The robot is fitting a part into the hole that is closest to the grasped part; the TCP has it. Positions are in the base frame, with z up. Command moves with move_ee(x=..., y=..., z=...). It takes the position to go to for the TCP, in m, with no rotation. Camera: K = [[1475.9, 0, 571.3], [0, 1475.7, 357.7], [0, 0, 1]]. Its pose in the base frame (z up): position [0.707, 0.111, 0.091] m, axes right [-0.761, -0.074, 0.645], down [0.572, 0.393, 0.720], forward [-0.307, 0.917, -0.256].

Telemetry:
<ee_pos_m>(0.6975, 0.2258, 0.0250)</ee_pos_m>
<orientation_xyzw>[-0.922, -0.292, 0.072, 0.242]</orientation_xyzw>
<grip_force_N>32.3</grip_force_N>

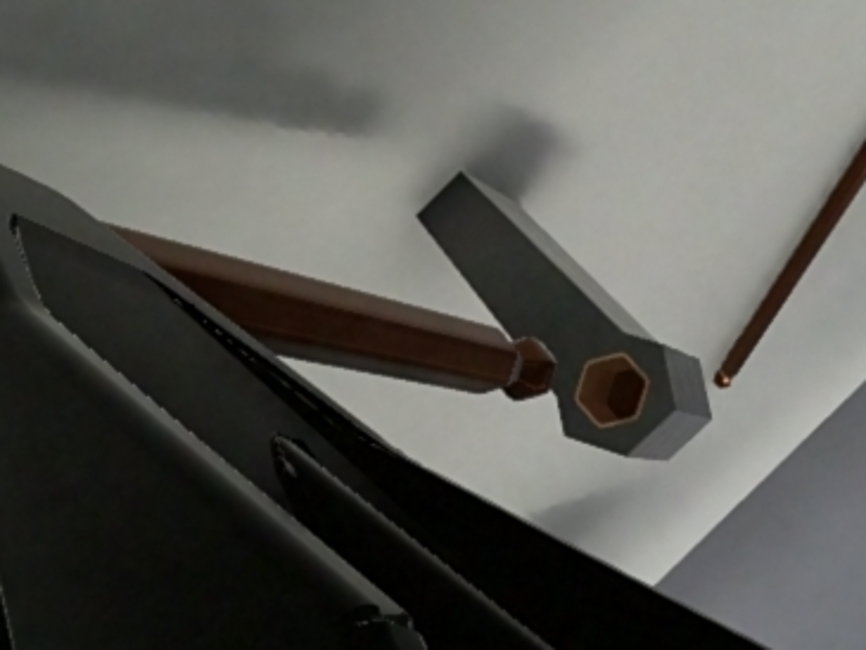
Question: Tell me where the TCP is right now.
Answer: (0.6975, 0.2258, 0.0250)
